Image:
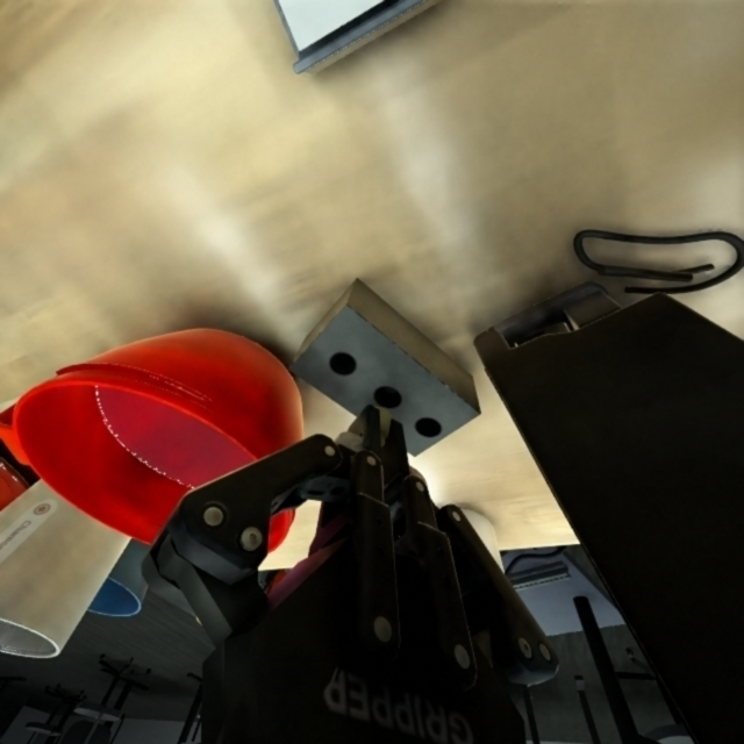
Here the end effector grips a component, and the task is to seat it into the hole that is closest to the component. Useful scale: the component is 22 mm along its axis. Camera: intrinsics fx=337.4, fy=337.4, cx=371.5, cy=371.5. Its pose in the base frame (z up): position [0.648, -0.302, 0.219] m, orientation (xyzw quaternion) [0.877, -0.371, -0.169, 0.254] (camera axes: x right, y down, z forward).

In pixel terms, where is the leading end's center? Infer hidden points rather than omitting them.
(379, 413)
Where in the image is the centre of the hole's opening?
(387, 397)
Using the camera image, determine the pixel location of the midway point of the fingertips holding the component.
(374, 425)
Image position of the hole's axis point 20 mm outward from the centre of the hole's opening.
(384, 423)
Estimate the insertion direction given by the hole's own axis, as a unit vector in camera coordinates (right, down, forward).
[0.11, -0.57, 0.81]
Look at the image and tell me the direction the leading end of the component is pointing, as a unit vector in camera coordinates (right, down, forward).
[0.19, -0.67, 0.72]
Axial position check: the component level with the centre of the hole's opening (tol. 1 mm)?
No
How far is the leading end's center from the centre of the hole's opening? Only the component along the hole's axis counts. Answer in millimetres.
6 mm
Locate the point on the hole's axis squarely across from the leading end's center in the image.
(386, 405)
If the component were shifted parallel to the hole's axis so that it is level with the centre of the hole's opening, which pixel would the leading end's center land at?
(380, 406)
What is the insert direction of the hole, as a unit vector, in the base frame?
[0.00, 0.00, -1.00]
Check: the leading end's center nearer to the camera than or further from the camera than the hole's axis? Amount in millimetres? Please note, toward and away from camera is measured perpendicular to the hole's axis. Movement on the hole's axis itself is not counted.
Further, 6 mm
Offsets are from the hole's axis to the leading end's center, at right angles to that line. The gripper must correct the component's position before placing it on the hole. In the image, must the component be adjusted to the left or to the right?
To the right
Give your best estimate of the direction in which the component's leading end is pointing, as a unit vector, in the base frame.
[0.16, 0.03, -0.99]
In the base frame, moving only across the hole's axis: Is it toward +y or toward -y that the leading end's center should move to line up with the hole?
+y
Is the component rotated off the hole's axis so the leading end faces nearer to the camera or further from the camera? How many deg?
Nearer, 8°
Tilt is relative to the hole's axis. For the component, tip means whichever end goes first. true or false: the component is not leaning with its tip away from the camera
true
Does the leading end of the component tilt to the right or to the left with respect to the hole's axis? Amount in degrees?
Right, 4°
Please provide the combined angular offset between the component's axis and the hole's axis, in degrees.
9°
